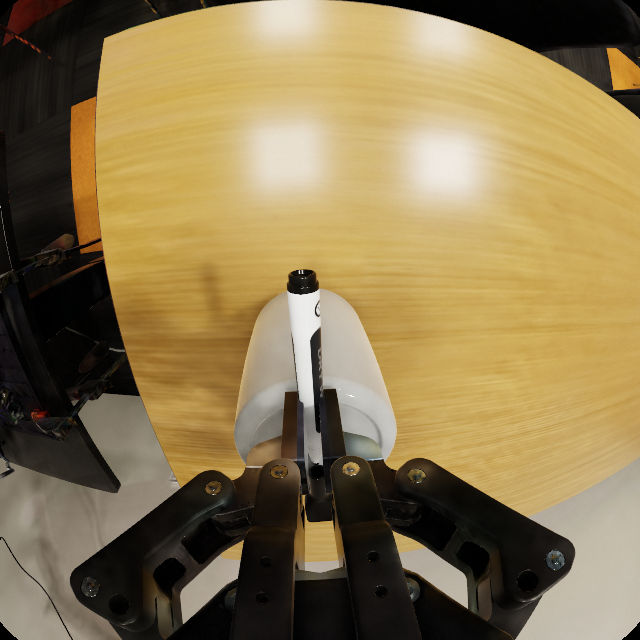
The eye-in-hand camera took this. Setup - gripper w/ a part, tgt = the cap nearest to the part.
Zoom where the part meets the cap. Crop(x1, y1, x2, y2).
crop(280, 400, 380, 500)
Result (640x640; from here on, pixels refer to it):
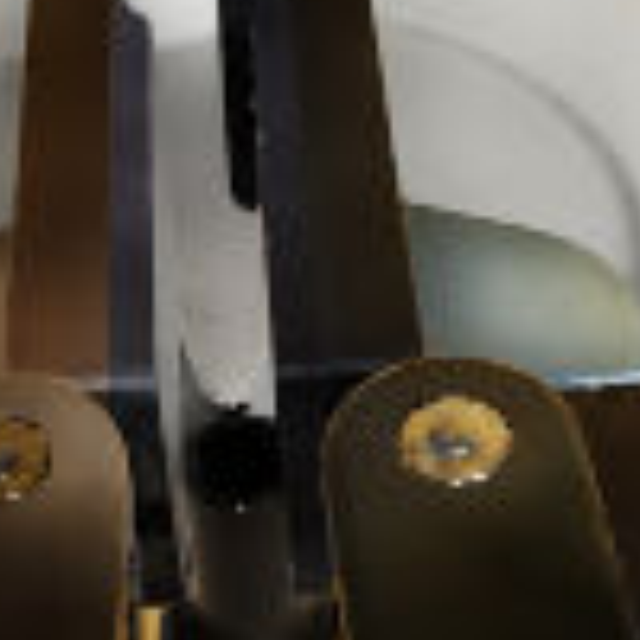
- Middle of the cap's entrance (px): (241, 459)
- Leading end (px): (232, 418)
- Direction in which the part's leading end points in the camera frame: [0.04, 0.90, 0.44]
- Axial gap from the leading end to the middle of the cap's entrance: 2.8 mm
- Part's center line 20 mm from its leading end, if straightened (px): (215, 242)
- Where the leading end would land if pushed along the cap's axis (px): (234, 441)
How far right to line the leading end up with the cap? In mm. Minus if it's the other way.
0.4
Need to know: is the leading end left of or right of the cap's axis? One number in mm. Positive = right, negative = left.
-0.4
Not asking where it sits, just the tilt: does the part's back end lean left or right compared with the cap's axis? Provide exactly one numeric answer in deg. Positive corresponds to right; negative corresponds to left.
1
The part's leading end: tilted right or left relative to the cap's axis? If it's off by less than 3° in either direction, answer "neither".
neither
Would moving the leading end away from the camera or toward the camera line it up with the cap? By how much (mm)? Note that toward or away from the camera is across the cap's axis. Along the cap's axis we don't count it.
1.9 mm toward
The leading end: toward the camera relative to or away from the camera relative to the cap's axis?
Away
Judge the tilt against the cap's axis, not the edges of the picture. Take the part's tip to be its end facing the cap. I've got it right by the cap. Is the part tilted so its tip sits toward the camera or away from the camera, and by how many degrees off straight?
Tip away from the camera, 2°
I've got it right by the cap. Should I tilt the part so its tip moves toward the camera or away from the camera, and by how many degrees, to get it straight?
Tip toward the camera, 2°
